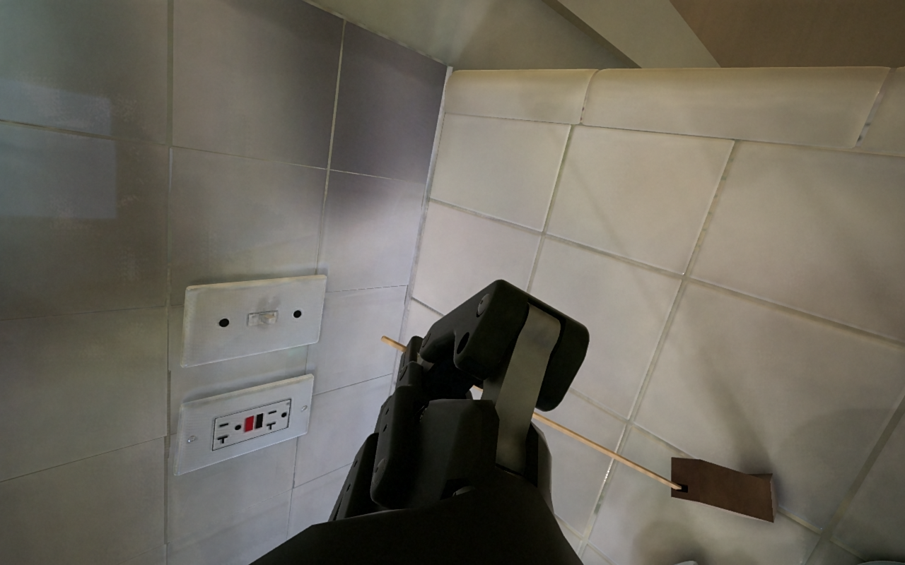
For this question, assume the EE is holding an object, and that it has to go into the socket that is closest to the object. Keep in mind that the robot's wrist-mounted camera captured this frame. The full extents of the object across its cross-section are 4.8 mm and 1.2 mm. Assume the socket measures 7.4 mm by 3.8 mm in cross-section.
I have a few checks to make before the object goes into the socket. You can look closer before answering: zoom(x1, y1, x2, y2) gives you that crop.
zoom(600, 430, 700, 530)
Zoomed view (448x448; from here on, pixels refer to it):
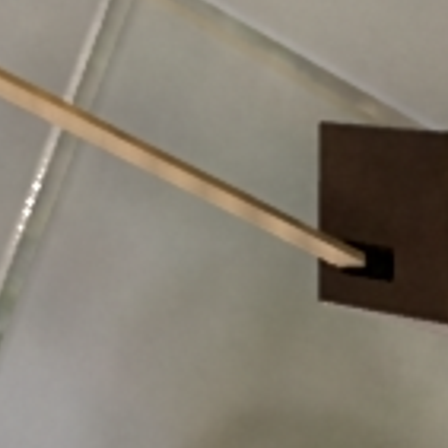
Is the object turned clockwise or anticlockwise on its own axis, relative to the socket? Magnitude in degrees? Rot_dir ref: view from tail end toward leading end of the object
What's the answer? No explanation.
8 degrees anticlockwise
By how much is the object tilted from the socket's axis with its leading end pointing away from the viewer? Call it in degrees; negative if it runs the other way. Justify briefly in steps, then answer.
If it were straight, the object would be seen about 41° from end-on
It's seen about 44° from end-on
Its tail end leans 44 - 41 = 3° away from the viewer, so its leading end points toward the viewer
Final answer: -3
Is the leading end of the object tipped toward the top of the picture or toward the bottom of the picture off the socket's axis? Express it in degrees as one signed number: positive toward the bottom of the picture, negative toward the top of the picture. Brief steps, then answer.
Leading end at (351, 260)
50 mm back along its center line: (19, 92)
If it were straight, that would be at (15, 164)
The difference has a component of 71.3 px toward the top of the picture
At about 9.34 px/mm, that's 71.3 / 9.34 = 7.6 mm
Its tail end leans asin(7.6 / 50) = 9° that way, so its leading end points toward the bottom of the picture
Final answer: 9
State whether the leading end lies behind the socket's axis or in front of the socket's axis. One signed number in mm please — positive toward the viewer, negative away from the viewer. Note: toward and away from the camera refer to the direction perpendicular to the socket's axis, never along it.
0.1
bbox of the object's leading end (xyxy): [334, 254, 368, 265]
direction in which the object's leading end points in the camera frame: [0.86, 0.48, 0.18]
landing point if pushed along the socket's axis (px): (367, 264)
